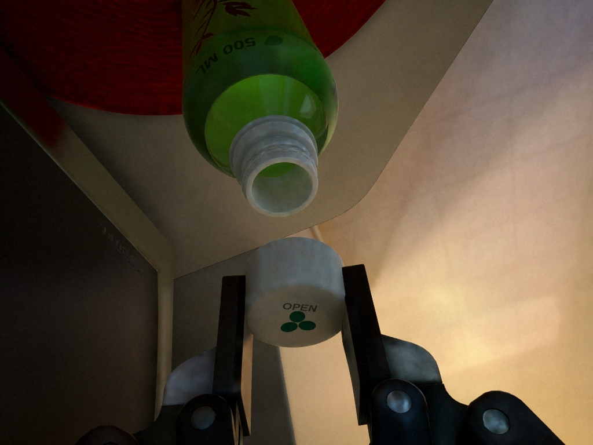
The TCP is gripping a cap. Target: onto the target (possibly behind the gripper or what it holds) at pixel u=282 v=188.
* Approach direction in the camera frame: [-0.17, -0.63, 0.75]
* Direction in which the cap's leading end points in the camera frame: [-0.06, -0.67, 0.74]
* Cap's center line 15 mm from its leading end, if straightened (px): [302, 309]
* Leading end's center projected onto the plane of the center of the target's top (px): [278, 207]

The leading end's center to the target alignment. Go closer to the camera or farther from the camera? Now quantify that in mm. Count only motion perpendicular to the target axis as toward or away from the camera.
Closer, 7.4 mm

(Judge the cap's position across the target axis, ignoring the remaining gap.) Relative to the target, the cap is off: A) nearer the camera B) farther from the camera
B

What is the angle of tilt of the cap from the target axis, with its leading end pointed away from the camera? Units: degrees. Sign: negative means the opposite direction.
-1

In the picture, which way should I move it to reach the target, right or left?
right

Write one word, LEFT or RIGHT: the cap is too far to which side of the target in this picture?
LEFT

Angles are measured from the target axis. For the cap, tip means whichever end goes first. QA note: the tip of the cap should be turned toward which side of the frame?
Left

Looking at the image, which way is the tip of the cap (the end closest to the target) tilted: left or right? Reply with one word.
right
